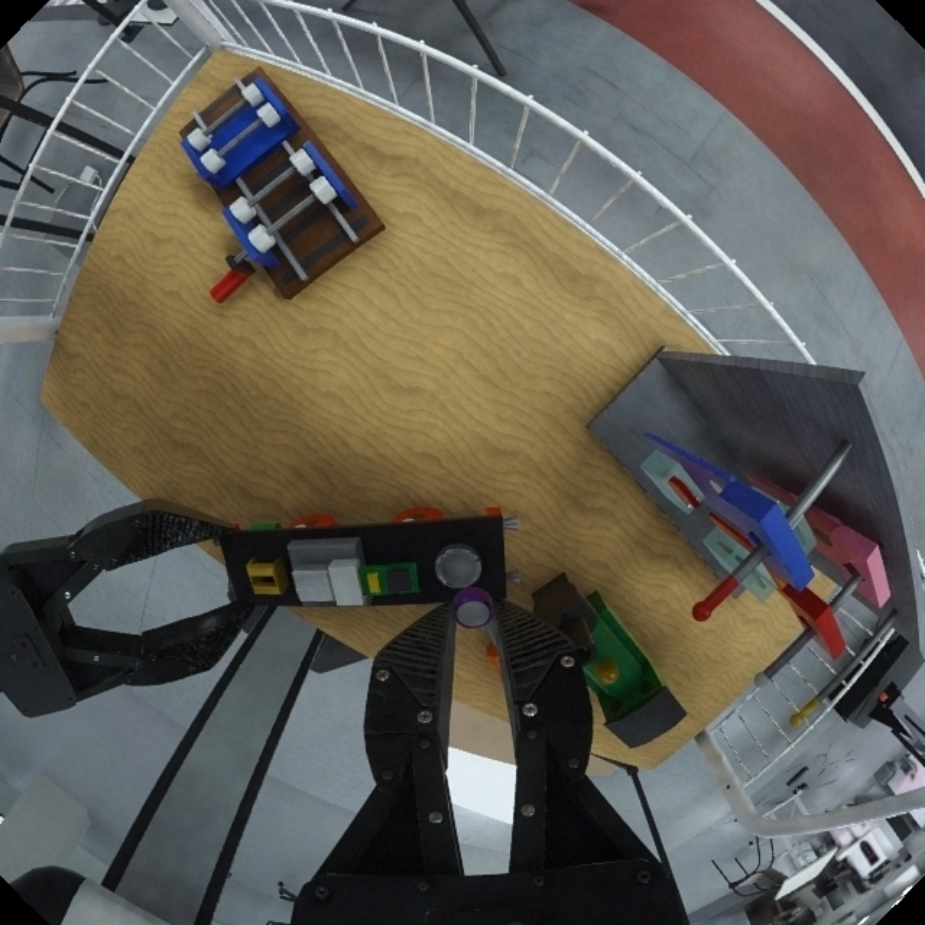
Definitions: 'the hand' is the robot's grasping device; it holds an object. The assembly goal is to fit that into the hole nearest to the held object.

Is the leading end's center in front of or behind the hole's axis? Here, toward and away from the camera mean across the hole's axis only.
Behind
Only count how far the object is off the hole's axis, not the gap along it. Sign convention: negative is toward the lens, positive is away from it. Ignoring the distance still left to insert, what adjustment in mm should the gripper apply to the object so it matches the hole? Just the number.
-9
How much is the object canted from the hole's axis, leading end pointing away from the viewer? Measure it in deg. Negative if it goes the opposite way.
-1
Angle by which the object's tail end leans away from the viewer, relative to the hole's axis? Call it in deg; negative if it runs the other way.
+1
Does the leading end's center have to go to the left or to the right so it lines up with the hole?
Left
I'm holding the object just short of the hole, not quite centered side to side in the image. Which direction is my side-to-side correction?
Leftward.
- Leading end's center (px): (472, 601)
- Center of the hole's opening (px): (458, 569)
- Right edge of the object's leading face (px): (491, 601)
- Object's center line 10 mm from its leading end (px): (473, 614)
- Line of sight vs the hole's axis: 30 degrees
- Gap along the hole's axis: 16 mm
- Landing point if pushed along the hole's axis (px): (471, 584)
